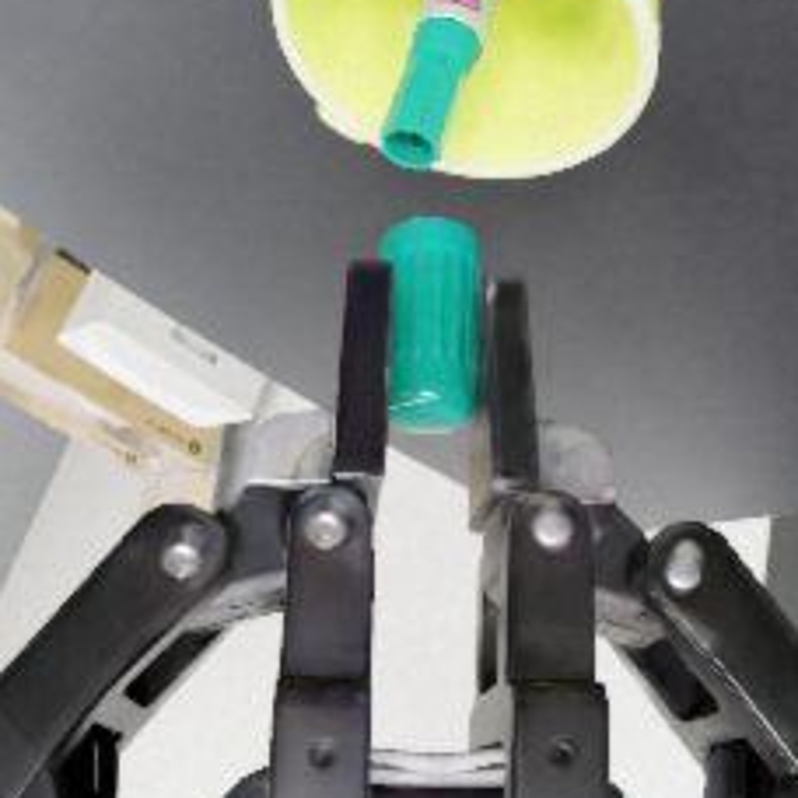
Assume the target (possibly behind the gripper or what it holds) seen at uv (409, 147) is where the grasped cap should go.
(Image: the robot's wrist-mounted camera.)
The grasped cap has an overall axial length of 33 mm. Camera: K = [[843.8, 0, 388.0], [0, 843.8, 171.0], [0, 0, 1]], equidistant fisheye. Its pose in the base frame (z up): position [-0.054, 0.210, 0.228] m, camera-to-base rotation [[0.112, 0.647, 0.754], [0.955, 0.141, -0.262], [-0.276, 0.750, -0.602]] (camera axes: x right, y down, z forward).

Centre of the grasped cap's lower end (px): (429, 246)
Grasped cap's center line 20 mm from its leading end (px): (427, 348)
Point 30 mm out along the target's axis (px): (364, 274)

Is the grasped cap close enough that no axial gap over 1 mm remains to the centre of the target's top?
No
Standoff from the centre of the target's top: 23 mm
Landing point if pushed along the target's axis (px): (459, 149)

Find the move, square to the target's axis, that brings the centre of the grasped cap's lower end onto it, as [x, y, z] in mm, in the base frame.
[1.7, -10.1, 0.0]

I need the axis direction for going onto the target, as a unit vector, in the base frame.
[0.00, 0.00, -1.00]

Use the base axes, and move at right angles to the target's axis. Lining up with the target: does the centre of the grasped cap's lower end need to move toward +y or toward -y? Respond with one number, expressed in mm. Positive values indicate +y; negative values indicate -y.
-10

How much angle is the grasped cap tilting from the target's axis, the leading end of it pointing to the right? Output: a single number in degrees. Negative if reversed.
-13

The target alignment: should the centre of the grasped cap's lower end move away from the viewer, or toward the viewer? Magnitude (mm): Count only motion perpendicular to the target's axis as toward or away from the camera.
Away, 4 mm

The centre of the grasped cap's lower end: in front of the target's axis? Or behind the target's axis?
In front
